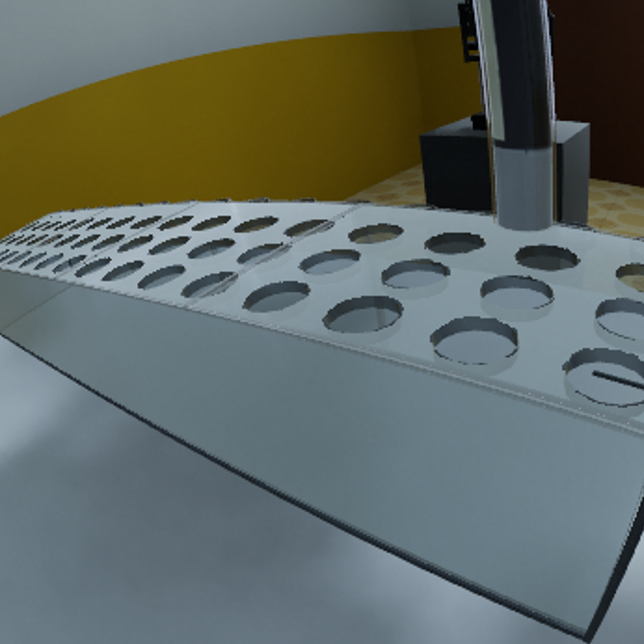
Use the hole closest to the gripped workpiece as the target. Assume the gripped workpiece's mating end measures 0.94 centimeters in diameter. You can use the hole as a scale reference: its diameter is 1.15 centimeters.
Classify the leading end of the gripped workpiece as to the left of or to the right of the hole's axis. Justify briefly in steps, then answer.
Lower end at (525, 222), hole at (516, 292)
Gap along the axis ≈ 11.2 mm
Pushed straight in, it lands at (524, 288)
Its miss has a component of 7.2 px right
Scale that way ≈ 6.27 px/mm
Offset = 7.2 / 6.27 = 1.1 mm
Final answer: right
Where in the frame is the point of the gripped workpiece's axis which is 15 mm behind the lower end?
(521, 123)
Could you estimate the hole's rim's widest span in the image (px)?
73
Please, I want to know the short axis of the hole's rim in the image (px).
34
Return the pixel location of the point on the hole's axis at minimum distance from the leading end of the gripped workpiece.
(517, 225)
